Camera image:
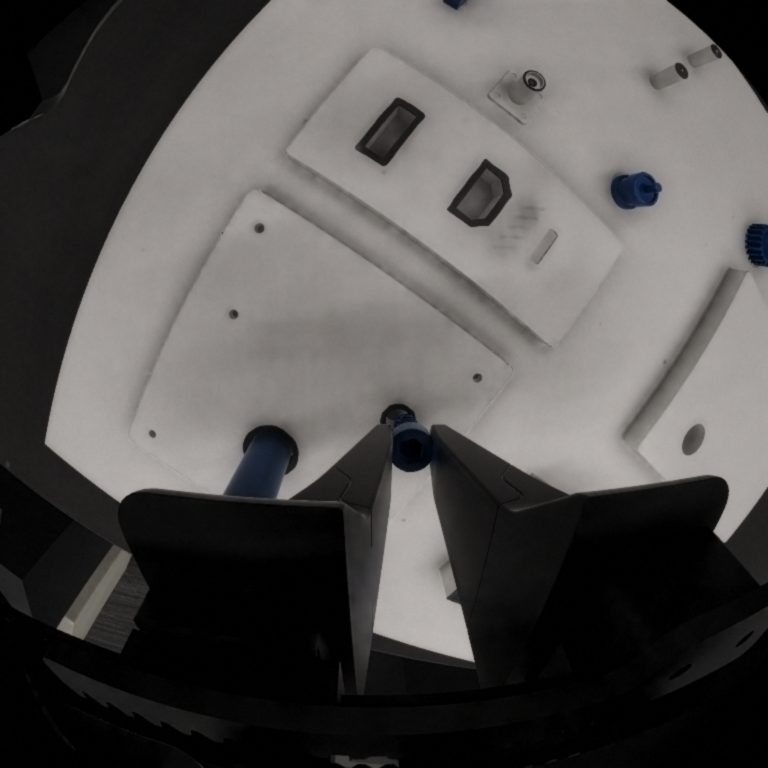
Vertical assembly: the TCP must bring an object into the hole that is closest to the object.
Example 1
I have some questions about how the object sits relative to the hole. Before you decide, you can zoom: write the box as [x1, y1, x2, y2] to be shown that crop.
[360, 380, 460, 480]
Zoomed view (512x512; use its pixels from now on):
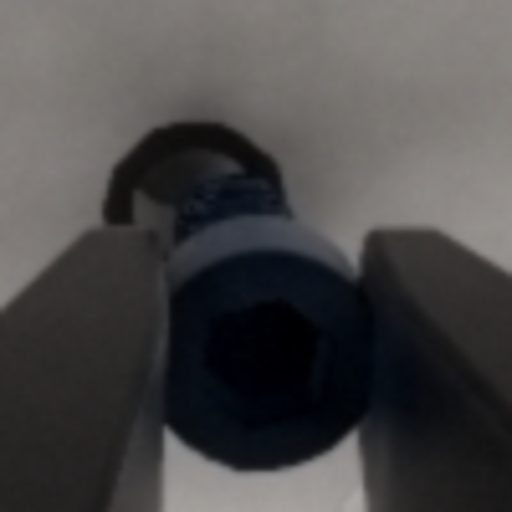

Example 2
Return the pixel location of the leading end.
(233, 231)

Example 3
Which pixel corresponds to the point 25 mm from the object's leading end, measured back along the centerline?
(258, 345)

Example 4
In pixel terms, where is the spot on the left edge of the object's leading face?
(174, 244)

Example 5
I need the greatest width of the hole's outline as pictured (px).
125 px

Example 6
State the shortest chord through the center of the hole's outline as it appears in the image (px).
114 px

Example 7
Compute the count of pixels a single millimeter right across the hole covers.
14.3

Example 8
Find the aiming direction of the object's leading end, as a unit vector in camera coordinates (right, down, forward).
[0.00, -0.15, 0.99]

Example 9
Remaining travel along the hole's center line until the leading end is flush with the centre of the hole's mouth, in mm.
5 mm

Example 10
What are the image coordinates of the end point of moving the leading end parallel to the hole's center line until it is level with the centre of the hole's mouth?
(226, 202)

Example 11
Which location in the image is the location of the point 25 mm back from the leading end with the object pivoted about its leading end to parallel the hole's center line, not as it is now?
(278, 414)

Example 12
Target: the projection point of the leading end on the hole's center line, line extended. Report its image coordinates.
(201, 237)

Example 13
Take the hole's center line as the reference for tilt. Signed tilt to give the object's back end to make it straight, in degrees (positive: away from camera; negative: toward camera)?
+10°

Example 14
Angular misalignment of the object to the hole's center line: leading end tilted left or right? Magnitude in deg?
0°

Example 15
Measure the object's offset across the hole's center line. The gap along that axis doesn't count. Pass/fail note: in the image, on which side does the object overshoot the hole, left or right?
Right

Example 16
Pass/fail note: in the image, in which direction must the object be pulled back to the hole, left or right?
Left

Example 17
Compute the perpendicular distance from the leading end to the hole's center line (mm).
2 mm

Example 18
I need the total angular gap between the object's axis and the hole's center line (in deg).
10°
